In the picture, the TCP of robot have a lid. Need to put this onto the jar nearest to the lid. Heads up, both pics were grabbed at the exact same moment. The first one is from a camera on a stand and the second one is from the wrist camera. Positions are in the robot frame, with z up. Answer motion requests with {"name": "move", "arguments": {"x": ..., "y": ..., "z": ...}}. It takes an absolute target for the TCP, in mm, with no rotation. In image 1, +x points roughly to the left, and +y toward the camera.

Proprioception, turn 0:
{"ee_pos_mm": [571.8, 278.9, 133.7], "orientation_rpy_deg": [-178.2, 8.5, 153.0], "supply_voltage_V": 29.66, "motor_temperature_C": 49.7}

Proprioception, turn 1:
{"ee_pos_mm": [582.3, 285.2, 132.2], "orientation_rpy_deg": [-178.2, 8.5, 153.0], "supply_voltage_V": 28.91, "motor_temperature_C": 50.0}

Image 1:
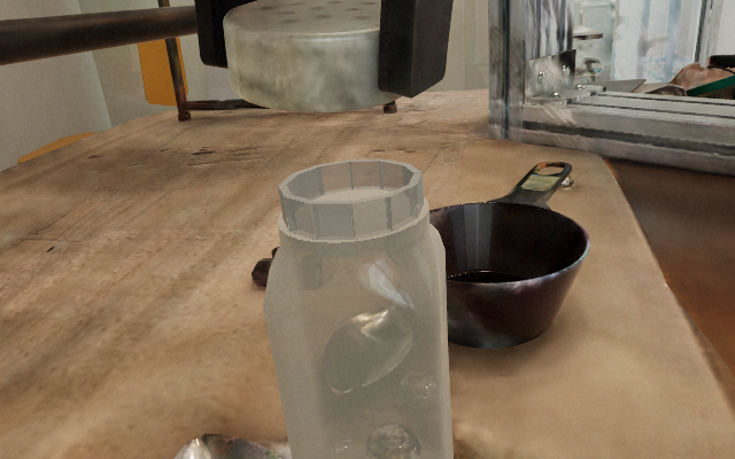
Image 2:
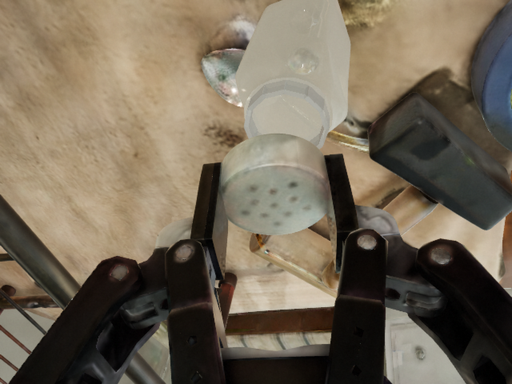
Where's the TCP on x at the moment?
582.3
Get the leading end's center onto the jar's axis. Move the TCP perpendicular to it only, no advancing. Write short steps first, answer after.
Now at [582.3, 285.2, 132.2]
Move by [-3.8, -2.7, 0.0]
x: 582.3 - 3.8 = 578.5
y: 285.2 - 2.7 = 282.5
z: 132.2 + 0.0 = 132.2
So: {"name": "move", "arguments": {"x": 578.5, "y": 282.5, "z": 132.2}}
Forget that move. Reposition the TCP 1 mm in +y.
{"name": "move", "arguments": {"x": 582.3, "y": 286.2, "z": 132.2}}
